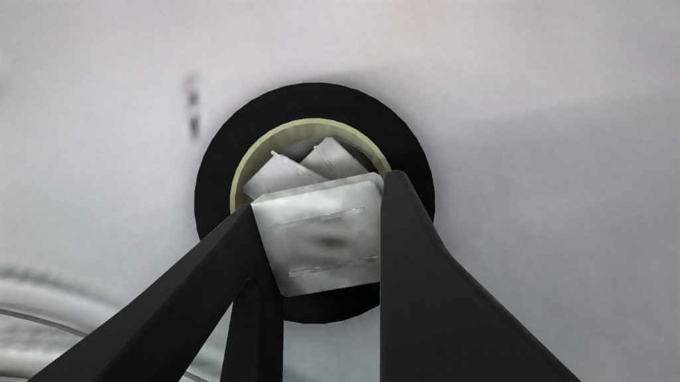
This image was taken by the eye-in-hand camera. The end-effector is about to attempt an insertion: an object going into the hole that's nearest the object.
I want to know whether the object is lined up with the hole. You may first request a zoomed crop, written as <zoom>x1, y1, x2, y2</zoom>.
<zoom>170, 62, 490, 382</zoom>
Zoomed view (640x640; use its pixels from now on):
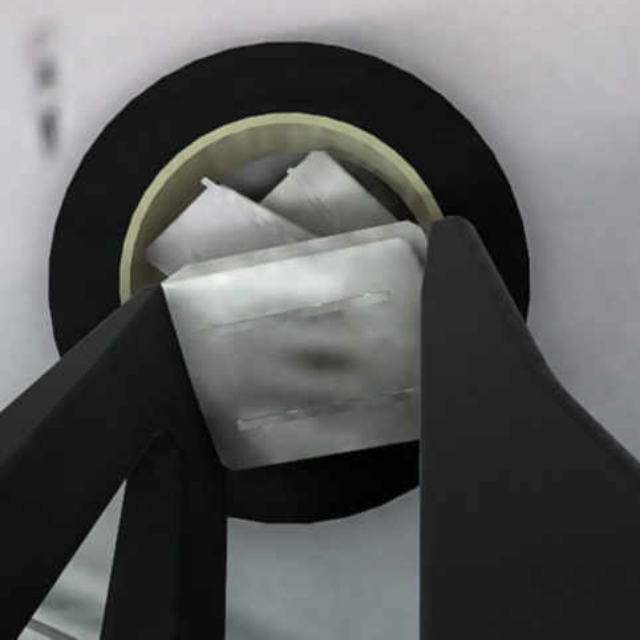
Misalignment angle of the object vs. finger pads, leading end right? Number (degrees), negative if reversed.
0
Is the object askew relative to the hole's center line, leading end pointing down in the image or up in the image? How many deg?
up, 17°
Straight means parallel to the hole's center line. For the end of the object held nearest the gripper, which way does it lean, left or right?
left
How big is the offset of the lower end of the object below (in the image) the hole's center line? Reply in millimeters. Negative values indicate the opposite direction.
6
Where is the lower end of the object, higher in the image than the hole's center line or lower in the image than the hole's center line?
lower
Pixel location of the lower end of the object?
[334, 329]
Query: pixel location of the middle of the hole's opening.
[286, 279]
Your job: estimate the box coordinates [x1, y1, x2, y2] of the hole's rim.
[130, 123, 444, 437]
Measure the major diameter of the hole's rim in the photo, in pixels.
317 px
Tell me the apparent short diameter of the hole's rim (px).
312 px
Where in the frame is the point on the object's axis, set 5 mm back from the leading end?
[325, 344]
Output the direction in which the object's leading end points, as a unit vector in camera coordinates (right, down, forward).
[0.17, -0.24, 0.95]
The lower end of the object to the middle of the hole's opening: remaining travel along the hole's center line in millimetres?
Unclear from nearly end-on: about 4 to 16 mm. A side view would settle it.
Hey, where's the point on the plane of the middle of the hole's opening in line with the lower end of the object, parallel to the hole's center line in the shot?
[338, 326]
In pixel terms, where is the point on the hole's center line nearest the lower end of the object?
[276, 276]
